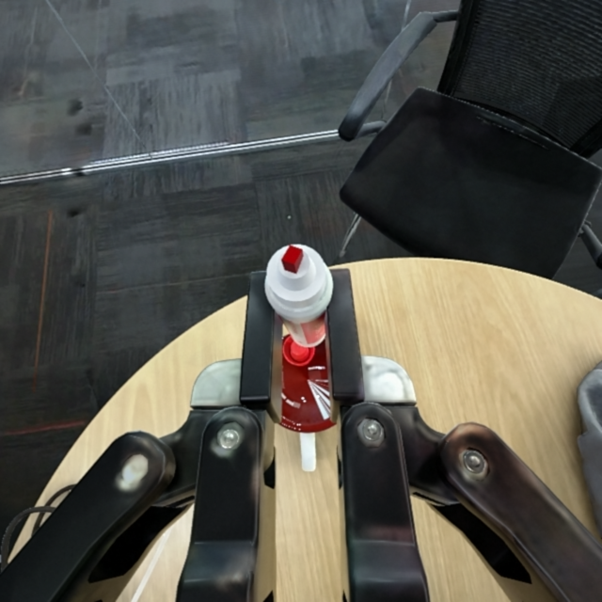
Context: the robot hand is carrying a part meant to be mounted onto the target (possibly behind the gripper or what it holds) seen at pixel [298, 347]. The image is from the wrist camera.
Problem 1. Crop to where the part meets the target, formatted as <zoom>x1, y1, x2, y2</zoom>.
<zoom>260, 280, 360, 380</zoom>
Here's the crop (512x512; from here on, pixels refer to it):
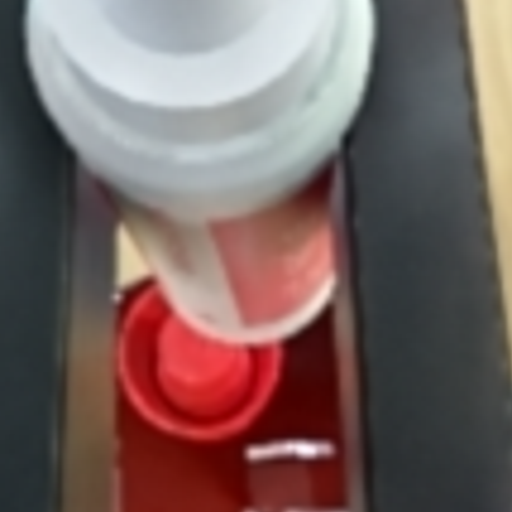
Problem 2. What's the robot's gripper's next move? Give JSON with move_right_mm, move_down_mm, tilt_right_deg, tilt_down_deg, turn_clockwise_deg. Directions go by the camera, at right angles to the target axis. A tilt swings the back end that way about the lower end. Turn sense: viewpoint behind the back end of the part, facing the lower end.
{"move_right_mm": -6.5, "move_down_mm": 4.3, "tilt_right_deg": 0, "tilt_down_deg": -6, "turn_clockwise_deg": 0}
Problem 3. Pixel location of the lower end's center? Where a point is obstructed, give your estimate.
[247, 250]
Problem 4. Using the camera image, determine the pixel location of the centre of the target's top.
[196, 344]
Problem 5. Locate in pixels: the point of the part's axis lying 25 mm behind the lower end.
[239, 213]
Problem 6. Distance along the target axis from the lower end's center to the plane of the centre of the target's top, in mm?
Hard to tell from nearly end-on: roughly 17 to 38 mm. A side view would settle it.
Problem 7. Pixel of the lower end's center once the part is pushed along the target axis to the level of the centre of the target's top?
[254, 306]
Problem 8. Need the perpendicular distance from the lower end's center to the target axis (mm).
8
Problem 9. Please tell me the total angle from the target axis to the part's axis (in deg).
6
